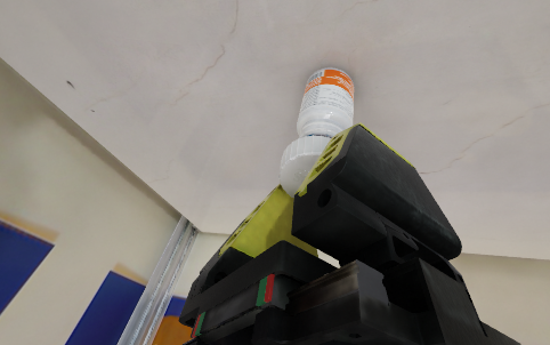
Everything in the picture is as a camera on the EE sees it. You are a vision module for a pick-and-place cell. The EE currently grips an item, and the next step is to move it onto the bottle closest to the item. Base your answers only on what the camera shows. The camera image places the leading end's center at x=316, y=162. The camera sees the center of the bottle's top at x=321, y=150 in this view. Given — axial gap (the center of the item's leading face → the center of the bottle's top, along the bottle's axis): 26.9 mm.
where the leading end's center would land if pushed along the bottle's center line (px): x=320, y=130
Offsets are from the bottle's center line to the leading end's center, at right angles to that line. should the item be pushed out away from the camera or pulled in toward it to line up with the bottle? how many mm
pushed out away from the camera, 21.2 mm
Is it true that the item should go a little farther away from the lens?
Yes
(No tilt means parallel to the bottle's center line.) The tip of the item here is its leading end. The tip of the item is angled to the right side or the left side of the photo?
It is angled to the left side.
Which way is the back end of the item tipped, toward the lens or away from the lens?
Toward the lens
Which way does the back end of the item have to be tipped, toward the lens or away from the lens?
Away from the lens
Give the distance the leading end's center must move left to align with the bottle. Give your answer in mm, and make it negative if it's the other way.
-2.1
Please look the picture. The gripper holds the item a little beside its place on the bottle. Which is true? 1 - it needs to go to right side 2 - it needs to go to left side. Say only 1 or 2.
1
